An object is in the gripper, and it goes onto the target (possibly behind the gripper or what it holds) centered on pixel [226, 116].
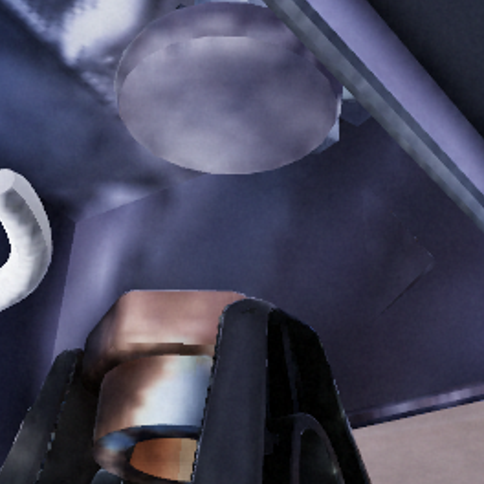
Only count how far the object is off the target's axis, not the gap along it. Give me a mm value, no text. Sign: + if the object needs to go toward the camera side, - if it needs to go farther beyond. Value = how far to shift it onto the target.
13.1

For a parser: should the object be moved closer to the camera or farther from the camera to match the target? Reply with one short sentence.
It should be moved closer to the camera.

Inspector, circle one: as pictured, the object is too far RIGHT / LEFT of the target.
Left

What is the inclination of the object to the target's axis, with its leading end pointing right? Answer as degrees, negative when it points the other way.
1
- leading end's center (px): [194, 334]
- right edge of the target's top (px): [336, 123]
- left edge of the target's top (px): [116, 109]
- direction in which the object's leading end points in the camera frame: [0.07, -0.74, 0.67]
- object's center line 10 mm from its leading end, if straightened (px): [188, 410]
